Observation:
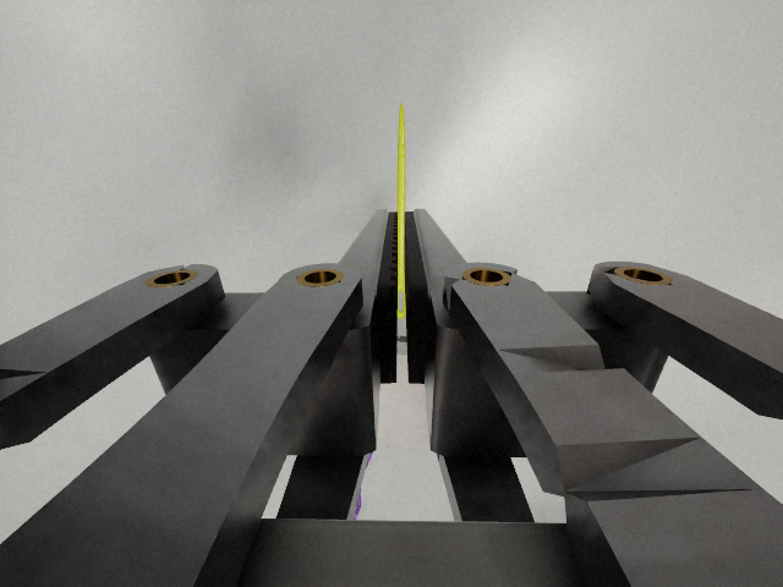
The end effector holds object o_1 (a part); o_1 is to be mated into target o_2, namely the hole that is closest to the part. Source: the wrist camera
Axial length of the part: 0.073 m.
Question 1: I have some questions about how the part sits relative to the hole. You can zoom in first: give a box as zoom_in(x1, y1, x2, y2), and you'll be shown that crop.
zoom_in(320, 220, 450, 350)
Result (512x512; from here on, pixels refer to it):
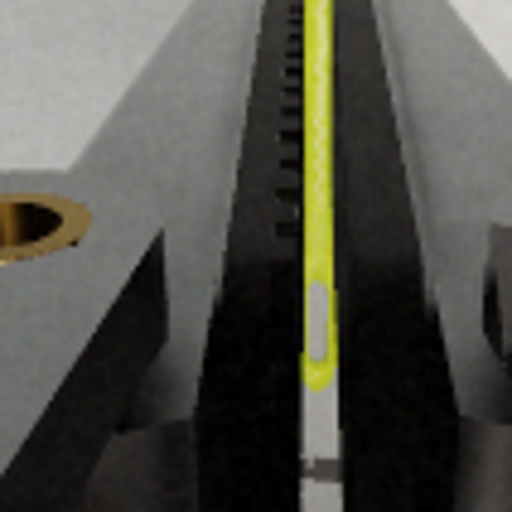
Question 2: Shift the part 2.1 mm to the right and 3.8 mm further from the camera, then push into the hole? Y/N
No. That move goes the wrong way. Tilt the part's rear end 6° to the right, pivoting on its leading end. Shift the part 2.1 mm to the right and 3.8 mm nearer to the camera. Then push it straight in.
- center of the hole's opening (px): (328, 469)
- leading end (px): (316, 389)
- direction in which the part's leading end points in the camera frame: [0.01, 0.91, 0.42]
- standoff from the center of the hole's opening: 6.6 mm
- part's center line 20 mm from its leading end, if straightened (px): (339, 201)
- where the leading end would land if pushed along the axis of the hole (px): (309, 446)
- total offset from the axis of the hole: 4.3 mm
